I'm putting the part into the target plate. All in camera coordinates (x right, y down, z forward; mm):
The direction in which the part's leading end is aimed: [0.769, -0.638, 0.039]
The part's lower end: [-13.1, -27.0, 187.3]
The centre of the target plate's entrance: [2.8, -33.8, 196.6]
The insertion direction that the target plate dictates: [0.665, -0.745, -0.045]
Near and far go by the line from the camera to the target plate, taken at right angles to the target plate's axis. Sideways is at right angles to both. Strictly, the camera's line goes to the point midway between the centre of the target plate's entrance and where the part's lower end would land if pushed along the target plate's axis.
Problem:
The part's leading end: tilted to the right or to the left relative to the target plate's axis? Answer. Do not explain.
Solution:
Right
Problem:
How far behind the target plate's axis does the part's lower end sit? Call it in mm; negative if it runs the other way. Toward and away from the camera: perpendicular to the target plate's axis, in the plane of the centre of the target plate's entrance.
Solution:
-9.0
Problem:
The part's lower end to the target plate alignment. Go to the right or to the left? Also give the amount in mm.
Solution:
Right, 8.5 mm
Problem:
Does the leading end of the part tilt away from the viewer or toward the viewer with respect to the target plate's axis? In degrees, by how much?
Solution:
Away, 3.7°
